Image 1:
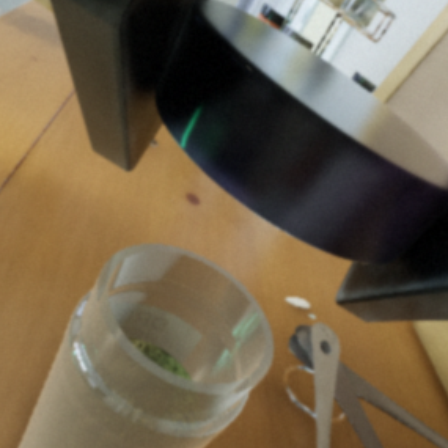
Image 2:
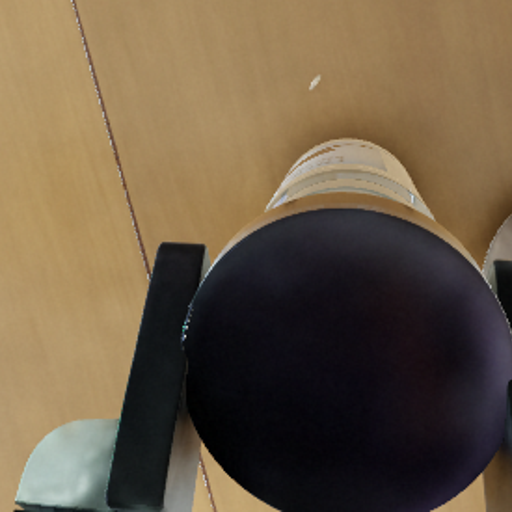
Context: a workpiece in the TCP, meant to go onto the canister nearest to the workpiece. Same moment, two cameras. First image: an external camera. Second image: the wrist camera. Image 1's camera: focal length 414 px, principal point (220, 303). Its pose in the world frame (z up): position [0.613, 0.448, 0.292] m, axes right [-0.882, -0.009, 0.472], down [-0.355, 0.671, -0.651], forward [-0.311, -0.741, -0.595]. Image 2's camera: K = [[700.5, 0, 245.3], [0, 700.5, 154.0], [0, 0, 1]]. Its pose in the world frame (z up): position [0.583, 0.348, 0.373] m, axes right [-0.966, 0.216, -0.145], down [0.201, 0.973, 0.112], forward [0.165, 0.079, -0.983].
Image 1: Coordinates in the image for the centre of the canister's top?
(192, 310)
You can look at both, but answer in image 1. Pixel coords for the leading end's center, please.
(287, 163)
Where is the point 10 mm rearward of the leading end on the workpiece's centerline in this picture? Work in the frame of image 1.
(327, 103)
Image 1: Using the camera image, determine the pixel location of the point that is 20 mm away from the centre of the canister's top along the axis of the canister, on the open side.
(243, 235)
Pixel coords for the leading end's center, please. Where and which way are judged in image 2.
(343, 339)
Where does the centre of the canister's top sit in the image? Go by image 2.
(346, 284)
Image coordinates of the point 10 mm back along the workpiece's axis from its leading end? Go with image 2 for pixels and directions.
(343, 368)
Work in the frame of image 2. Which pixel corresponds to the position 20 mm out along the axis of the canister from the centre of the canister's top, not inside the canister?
(345, 319)
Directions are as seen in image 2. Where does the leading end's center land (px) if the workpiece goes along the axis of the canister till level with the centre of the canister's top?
(344, 274)
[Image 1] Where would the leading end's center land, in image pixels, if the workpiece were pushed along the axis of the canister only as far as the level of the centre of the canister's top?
(193, 303)
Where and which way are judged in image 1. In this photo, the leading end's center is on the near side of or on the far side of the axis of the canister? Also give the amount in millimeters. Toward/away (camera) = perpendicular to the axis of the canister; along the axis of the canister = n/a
1.8 mm to the far side
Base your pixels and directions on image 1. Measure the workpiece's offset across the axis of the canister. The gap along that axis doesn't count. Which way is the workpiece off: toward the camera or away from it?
Away from the camera, 1.8 mm.
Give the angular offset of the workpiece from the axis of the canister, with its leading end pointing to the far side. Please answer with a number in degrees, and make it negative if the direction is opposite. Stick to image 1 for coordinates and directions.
1
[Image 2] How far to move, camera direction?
1.9 mm away from the camera.
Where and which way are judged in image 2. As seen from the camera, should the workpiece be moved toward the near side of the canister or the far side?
far
